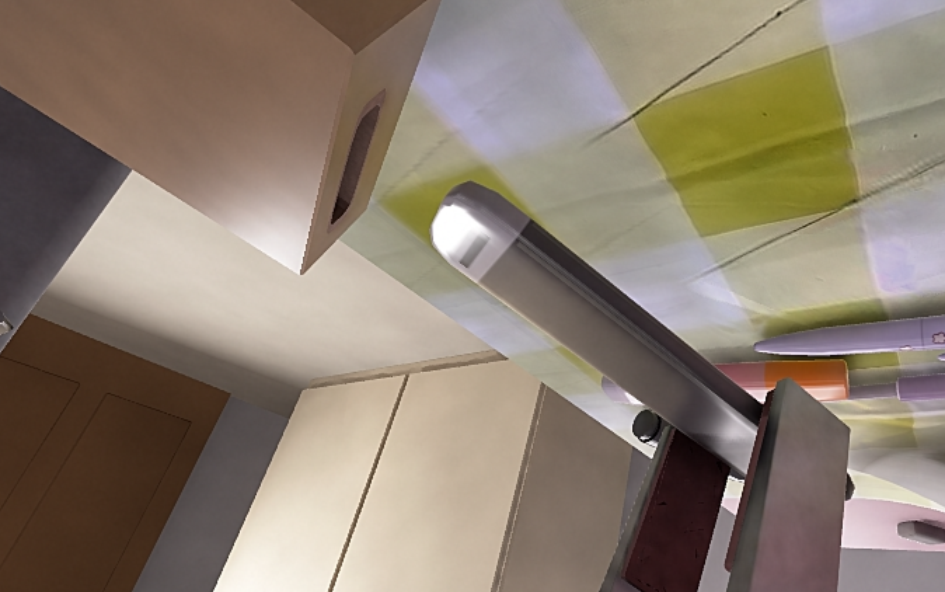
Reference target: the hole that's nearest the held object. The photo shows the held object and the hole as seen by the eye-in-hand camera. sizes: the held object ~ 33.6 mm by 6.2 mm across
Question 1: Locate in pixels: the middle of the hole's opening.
(353, 170)
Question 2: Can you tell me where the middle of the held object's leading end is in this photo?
(441, 208)
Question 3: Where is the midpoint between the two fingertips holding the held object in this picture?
(748, 431)
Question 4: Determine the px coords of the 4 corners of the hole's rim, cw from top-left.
(357, 121), (383, 98), (349, 207), (328, 229)
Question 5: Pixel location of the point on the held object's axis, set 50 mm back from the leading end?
(631, 353)
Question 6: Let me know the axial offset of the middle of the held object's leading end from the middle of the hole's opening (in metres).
0.015 m
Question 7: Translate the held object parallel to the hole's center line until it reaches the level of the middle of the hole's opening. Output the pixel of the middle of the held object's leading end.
(369, 155)
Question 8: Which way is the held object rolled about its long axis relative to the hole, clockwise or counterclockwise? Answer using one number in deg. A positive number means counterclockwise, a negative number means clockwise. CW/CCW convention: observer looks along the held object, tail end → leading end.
+12
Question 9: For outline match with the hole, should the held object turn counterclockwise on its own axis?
no
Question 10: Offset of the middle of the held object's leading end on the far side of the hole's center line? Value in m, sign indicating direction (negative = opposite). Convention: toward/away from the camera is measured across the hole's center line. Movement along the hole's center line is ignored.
+0.003
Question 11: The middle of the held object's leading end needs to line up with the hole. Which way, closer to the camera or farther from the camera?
closer
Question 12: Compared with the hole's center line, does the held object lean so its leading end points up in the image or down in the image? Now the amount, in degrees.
up, 1°
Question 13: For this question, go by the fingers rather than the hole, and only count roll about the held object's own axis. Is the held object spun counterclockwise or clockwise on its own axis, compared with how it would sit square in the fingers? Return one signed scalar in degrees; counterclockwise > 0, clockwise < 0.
+13
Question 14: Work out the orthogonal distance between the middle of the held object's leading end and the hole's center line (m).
0.005 m
